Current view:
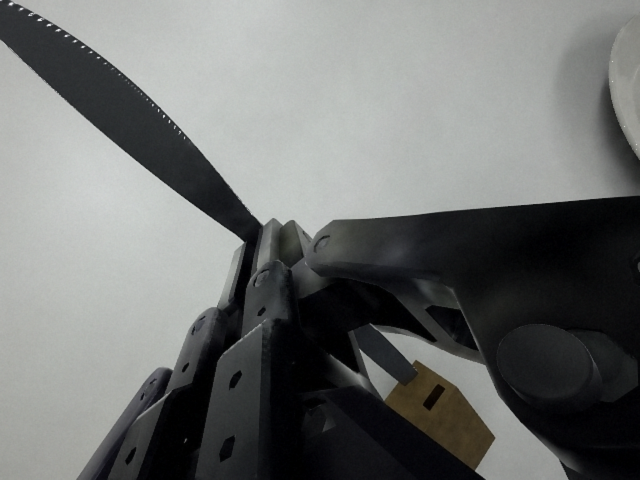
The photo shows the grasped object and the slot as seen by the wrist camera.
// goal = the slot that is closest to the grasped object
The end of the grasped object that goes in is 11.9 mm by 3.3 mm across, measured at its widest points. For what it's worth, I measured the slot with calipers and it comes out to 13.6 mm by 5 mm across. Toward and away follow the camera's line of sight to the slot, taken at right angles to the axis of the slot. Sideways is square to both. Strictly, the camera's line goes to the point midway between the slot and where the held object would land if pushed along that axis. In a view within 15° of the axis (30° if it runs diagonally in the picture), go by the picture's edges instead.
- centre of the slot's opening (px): (433, 396)
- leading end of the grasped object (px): (410, 378)
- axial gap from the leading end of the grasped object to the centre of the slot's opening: 12.0 mm
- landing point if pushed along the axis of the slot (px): (421, 390)
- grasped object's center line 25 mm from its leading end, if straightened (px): (386, 350)
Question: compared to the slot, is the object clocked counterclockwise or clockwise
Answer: clockwise
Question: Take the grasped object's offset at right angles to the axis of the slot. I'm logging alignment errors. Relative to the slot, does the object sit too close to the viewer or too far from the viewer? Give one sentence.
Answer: It sits too far from the viewer.
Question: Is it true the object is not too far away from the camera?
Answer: No
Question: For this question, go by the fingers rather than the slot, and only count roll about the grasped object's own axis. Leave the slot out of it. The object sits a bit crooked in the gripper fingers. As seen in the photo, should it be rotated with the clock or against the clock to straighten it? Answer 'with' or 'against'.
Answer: with
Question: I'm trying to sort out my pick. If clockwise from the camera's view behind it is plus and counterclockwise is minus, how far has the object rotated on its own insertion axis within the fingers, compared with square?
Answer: -12°
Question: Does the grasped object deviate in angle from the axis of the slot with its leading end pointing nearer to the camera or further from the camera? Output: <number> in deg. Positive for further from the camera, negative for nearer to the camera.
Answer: -2
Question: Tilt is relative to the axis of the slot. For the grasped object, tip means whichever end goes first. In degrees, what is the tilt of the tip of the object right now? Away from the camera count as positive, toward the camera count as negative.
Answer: -2°
